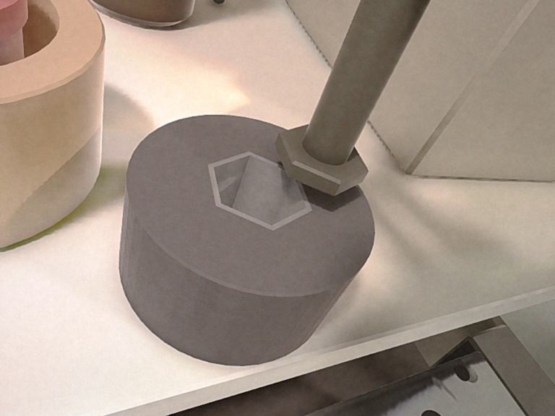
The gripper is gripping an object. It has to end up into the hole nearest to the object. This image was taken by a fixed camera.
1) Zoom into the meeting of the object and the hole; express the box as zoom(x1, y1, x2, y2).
zoom(170, 0, 500, 330)
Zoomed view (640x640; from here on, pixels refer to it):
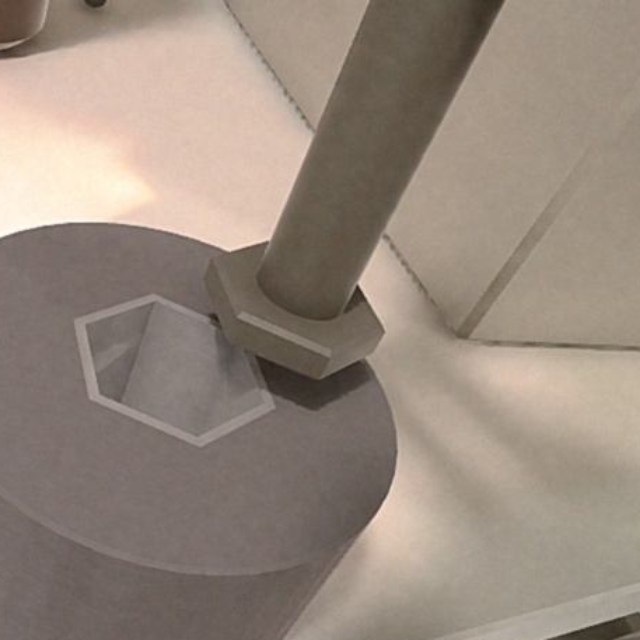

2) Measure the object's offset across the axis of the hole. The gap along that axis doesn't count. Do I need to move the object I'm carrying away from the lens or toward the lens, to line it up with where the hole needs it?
I need to move it toward the lens.

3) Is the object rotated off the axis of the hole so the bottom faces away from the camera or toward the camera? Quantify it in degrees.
toward, 1°

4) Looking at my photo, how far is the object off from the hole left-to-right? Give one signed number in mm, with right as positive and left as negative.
+15.5 mm

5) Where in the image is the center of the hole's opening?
(174, 363)

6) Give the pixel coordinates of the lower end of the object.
(286, 320)

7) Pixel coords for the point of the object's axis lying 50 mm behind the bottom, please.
(413, 54)

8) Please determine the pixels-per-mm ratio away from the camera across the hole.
3.5

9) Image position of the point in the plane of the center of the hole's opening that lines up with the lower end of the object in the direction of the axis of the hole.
(266, 360)

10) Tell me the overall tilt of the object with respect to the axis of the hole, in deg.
1°
